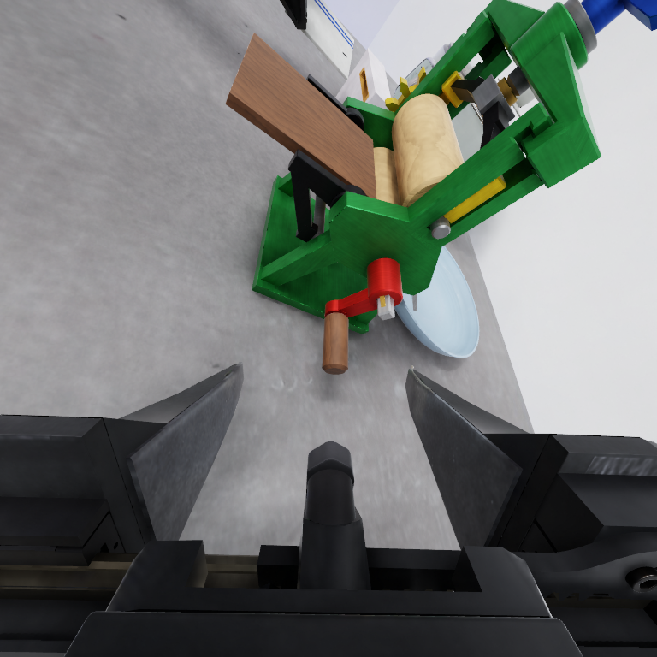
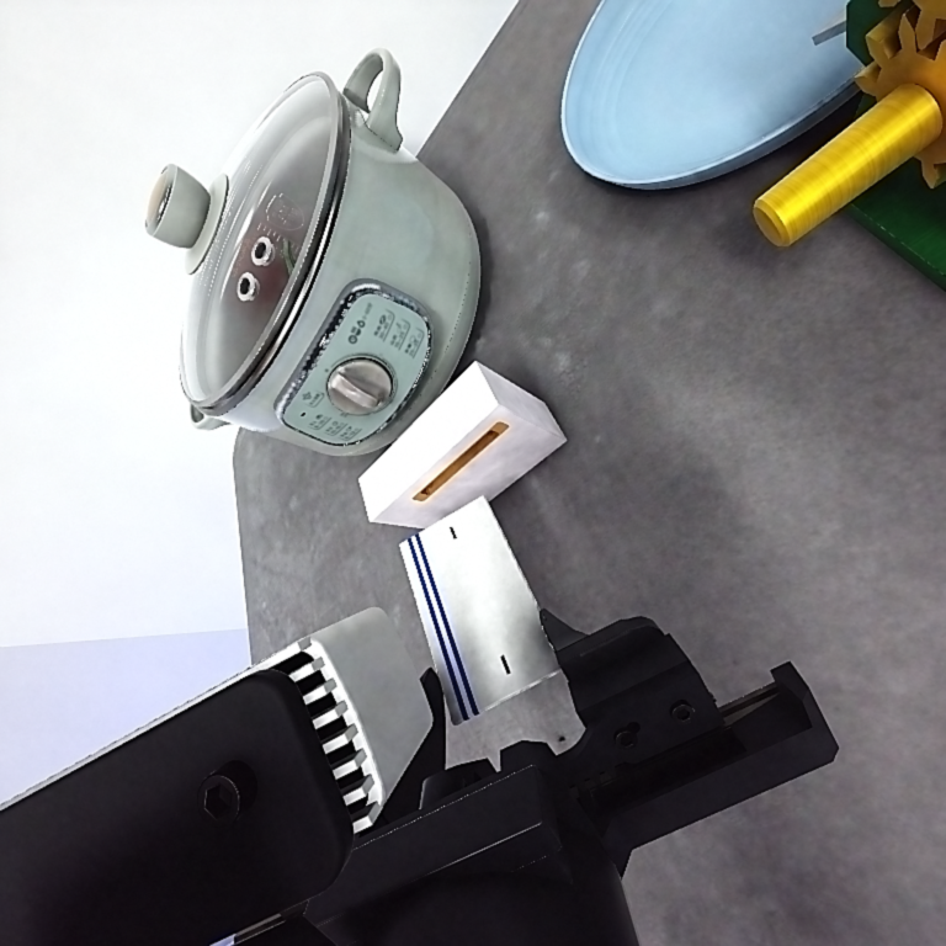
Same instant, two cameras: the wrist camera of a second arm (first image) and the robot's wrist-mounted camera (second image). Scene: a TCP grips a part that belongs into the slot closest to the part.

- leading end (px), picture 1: (350, 60)
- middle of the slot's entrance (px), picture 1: (363, 84)
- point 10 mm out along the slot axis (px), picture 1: (358, 78)
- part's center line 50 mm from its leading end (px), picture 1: (321, 26)
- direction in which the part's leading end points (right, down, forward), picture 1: [0.73, 0.17, 0.66]
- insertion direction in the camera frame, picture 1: [0.79, 0.23, 0.56]
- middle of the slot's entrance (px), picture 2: (458, 464)
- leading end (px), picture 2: (441, 520)
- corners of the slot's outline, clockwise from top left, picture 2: (419, 493), (490, 429), (500, 433), (429, 495)
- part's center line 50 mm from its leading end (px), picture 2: (472, 600)
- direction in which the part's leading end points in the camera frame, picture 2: [-0.35, -0.72, 0.61]
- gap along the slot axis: 22.8 mm
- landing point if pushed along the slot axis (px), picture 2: (430, 487)
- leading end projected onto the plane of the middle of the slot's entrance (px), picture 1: (363, 74)
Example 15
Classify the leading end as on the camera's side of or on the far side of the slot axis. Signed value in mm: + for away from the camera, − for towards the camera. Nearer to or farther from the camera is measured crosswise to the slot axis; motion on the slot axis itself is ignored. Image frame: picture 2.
12.8
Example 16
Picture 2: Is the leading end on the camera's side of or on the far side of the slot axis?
far side
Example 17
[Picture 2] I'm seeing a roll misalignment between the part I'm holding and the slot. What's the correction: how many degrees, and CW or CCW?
21.5° CCW
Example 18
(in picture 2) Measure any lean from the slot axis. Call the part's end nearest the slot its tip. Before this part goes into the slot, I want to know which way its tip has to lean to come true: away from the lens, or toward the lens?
Toward the lens
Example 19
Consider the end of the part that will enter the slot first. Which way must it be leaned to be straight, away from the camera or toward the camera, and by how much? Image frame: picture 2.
Toward the camera, 7.2°
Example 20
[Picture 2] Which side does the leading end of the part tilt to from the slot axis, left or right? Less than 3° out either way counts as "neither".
neither
